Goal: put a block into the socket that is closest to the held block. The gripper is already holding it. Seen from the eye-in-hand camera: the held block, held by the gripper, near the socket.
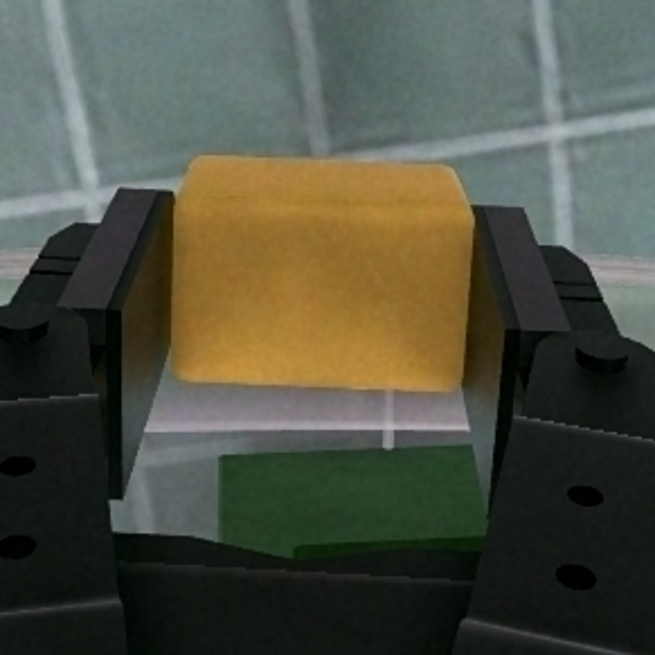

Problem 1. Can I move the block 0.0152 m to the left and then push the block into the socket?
No. That move goes the wrong way. Tilt the block's back end 3 degrees to the left, pivoting on its leading end. Turn it 4 degrees anticlockwise, as seen from its back end. Shift the block 0.0152 m to the right. Then guide it straight in.
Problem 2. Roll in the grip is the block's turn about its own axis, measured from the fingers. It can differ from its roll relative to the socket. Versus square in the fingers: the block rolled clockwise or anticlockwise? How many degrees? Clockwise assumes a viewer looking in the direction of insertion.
Anticlockwise, 1 degree
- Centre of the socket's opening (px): (431, 584)
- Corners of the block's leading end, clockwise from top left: (188, 318), (444, 329), (462, 397), (169, 385)
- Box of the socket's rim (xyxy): [290, 533, 590, 644]
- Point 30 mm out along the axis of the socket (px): (433, 375)
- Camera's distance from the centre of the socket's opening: 17.9 cm
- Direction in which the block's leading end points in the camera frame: [-0.04, 0.98, 0.20]
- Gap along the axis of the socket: 0.0326 m
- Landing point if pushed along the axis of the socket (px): (318, 582)
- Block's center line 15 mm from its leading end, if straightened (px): (314, 245)
